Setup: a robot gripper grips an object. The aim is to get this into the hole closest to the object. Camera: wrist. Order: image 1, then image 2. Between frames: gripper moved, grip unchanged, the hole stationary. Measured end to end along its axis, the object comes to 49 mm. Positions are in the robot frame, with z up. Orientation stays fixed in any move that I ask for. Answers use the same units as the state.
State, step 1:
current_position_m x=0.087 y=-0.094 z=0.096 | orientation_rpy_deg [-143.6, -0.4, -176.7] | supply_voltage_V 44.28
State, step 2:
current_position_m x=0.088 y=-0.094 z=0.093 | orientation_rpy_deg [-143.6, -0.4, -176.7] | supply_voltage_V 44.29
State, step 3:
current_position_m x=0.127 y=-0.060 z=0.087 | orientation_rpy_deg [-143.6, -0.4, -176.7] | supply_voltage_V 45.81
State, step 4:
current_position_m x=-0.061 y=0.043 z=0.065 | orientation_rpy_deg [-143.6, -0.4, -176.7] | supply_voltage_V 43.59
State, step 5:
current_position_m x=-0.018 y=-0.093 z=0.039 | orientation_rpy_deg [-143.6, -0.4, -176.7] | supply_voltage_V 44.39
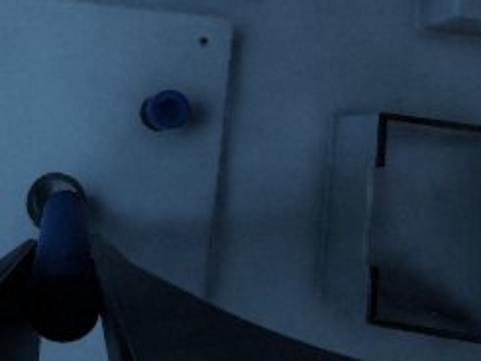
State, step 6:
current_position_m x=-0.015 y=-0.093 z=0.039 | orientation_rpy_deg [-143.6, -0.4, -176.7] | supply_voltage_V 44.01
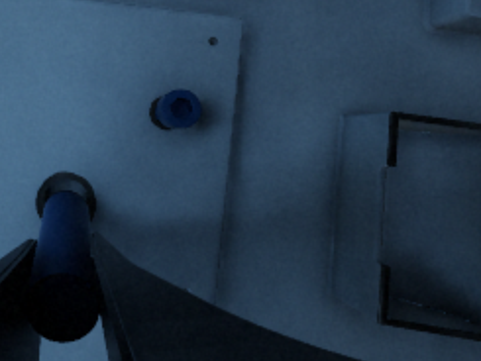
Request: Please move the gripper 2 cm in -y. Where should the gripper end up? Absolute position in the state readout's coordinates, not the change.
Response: x=-0.015 y=-0.113 z=0.039
